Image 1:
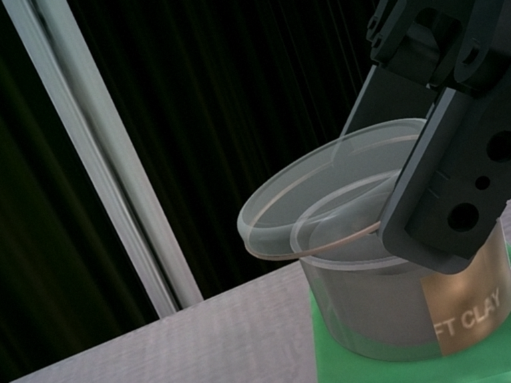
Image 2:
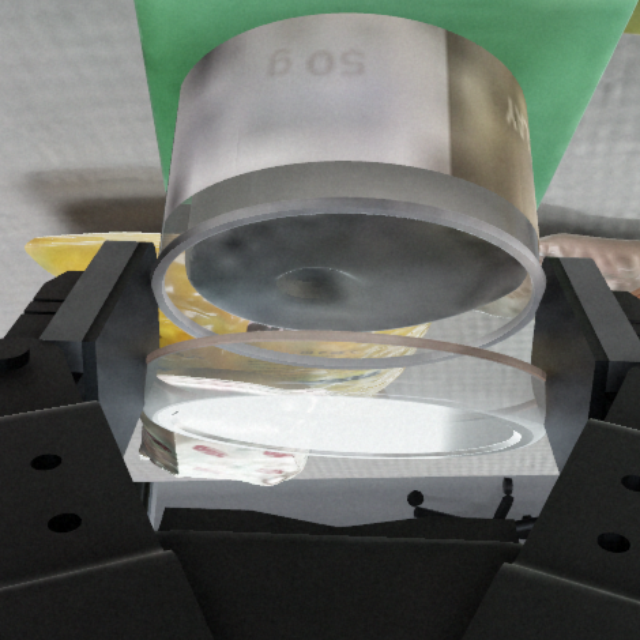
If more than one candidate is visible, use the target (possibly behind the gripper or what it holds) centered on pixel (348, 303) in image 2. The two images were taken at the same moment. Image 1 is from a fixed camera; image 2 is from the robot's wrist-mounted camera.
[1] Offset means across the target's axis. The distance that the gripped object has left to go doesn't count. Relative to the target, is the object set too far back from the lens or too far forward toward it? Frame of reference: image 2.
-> Too far back from the lens, 10.3 mm.
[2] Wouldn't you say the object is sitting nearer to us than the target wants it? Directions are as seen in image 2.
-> No
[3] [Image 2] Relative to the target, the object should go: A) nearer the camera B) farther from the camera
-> A
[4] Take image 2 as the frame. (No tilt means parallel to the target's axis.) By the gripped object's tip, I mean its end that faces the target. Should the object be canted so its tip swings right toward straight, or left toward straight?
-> Left
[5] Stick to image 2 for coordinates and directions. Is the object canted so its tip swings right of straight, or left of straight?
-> Right
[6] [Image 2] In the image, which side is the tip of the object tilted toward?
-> Right
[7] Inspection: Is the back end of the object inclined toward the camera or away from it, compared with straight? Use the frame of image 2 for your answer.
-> The back end is inclined 8° away from the camera.
